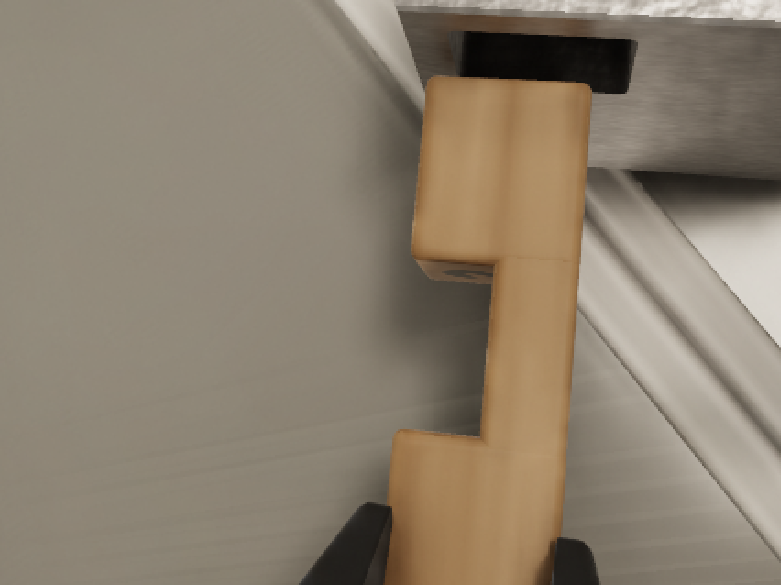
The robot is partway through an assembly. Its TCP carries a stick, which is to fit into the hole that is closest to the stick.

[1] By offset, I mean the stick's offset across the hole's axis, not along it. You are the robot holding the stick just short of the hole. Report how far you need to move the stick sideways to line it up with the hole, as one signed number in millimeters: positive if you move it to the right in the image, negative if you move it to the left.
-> +3.2 mm
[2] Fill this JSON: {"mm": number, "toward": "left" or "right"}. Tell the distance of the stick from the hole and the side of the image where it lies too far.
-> {"mm": 3.2, "toward": "left"}
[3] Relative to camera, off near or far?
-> Far
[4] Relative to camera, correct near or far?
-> Near
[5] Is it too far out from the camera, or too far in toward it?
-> Too far out from the camera, 3.4 mm.
